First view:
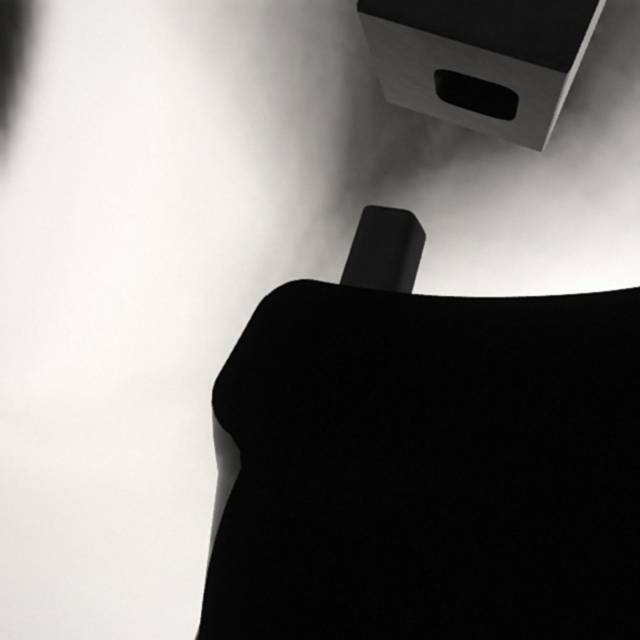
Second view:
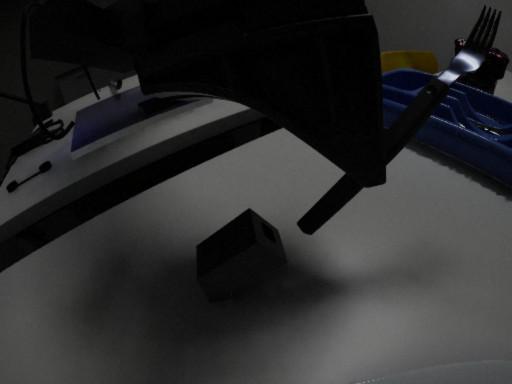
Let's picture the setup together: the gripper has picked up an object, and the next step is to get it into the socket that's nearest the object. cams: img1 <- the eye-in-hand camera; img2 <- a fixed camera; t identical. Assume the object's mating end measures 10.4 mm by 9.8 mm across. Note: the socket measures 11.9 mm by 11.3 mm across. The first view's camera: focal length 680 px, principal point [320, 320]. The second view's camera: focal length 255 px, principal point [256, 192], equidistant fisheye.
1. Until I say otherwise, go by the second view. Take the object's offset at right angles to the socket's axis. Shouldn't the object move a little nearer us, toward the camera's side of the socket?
Yes

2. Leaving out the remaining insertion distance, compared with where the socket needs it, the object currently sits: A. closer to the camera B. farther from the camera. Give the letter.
B

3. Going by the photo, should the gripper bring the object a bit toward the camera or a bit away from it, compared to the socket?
A bit toward the camera, 3.2 mm.

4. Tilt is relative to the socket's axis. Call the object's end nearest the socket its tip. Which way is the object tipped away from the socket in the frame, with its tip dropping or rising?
dropping

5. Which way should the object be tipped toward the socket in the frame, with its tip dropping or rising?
rising

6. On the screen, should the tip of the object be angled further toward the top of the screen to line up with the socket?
Yes

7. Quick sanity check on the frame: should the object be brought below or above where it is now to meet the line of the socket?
Above

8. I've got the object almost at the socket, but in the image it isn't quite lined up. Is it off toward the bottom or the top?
bottom
